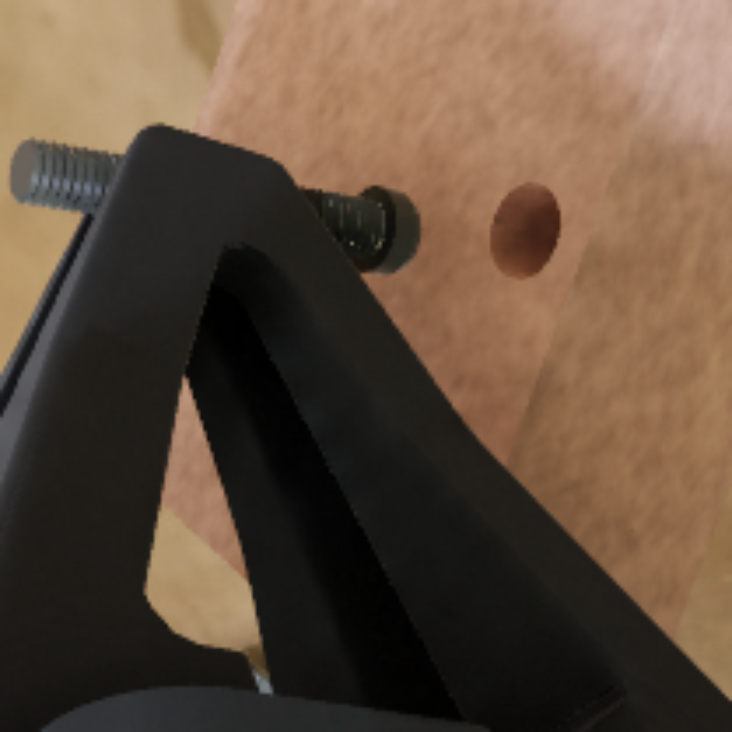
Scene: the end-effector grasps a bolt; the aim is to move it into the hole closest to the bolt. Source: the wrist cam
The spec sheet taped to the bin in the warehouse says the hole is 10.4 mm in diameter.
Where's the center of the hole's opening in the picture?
(524, 230)
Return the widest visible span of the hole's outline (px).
100 px
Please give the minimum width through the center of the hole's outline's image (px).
68 px
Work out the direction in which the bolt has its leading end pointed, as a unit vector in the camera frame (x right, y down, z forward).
[0.83, 0.16, 0.53]
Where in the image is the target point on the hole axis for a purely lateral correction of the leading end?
(403, 197)
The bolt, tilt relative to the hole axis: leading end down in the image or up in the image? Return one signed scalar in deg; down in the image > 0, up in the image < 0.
-4
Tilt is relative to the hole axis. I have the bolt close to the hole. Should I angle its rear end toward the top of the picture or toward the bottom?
Top
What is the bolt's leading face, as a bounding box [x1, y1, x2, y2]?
[377, 192, 429, 277]
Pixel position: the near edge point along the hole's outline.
(558, 239)
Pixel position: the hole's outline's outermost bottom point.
(511, 279)
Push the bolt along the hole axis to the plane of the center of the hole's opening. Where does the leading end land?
(525, 266)
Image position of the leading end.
(402, 234)
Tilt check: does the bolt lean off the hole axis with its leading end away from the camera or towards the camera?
Towards
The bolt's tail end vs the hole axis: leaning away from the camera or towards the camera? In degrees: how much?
Away, 3 deg
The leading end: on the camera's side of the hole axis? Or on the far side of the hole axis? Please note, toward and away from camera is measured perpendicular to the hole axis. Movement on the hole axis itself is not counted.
Camera's side
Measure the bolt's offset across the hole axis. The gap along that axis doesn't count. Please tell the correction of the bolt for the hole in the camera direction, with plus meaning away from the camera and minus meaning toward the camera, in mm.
+1 mm
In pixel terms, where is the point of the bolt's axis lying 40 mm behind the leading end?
(31, 171)
